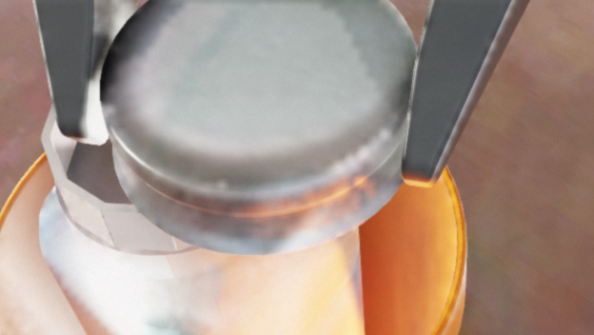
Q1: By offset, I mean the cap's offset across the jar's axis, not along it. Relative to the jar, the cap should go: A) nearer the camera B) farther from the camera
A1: B
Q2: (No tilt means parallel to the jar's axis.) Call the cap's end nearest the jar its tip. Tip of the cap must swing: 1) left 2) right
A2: 2
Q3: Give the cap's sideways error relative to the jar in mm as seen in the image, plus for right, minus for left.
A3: +14 mm
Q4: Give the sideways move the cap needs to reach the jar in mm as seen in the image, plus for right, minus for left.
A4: -14 mm
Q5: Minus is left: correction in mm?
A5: -14 mm
